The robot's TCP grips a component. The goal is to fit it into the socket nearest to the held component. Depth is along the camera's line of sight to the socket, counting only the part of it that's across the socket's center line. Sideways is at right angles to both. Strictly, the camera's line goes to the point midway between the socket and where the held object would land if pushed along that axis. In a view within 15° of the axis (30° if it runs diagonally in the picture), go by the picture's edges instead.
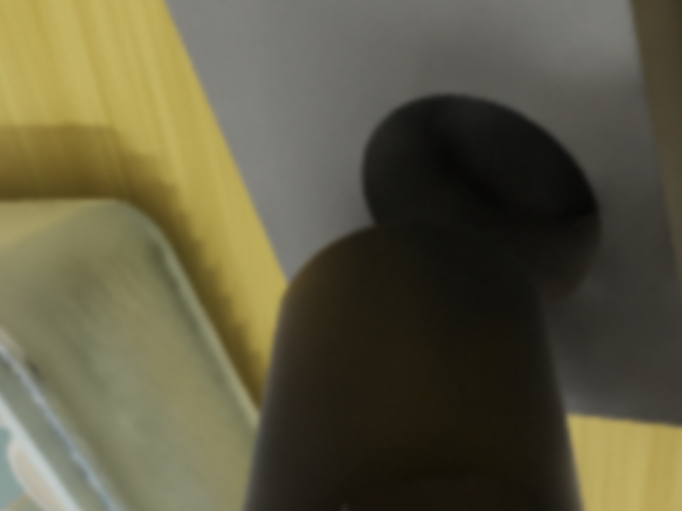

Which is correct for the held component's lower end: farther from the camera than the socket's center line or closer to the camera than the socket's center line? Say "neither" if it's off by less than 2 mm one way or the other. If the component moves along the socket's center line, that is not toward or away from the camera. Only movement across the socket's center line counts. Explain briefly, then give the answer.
Leading end at (414, 316), socket at (476, 209)
Gap along the axis ≈ 19.1 mm
Pushed straight in, it lands at (450, 261)
Its miss has a component of 57.2 px farther from the camera
Scale that way ≈ 3.17 px/mm
Offset = 57.2 / 3.17 = 18.0 mm
=> farther

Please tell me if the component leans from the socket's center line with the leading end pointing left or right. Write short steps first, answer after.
Leading end at (414, 316)
30 mm back along its center line: (415, 436)
If it were straight, that would be at (341, 426)
The difference has a component of 67.3 px right
At about 5.45 px/mm, that's 67.3 / 5.45 = 12.3 mm
Its tail end leans asin(12.3 / 30) = 24° that way, so its leading end points left
=> left

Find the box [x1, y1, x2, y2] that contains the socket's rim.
[362, 95, 601, 310]

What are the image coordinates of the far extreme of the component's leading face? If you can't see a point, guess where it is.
(369, 398)

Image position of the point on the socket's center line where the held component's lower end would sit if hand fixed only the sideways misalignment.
(440, 263)
